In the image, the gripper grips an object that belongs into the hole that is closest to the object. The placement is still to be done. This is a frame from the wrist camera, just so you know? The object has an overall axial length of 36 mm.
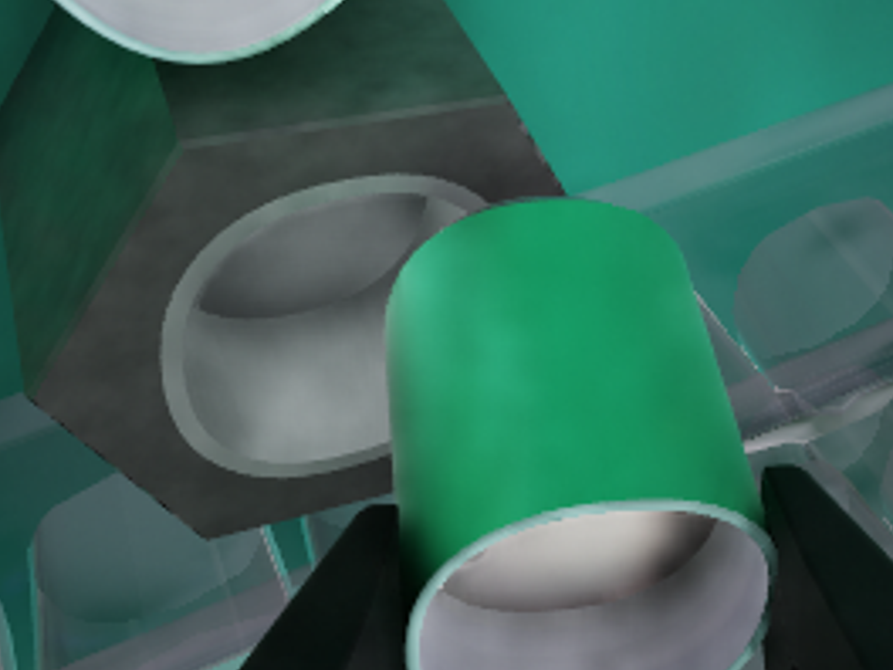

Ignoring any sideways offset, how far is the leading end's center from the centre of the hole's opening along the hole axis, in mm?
3 mm

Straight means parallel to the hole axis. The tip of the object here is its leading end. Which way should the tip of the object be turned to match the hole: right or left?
Left

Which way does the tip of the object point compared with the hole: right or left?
Right

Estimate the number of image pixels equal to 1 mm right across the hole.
11.0

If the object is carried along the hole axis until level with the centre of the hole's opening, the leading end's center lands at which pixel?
(520, 271)

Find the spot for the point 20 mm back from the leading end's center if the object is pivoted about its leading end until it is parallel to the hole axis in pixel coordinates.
(619, 443)

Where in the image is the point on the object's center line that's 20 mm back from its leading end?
(564, 461)

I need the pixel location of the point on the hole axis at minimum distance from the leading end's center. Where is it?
(356, 355)

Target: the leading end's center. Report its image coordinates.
(531, 290)

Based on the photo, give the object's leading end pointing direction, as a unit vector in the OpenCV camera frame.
[-0.17, -0.61, 0.77]

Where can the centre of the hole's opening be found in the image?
(348, 334)
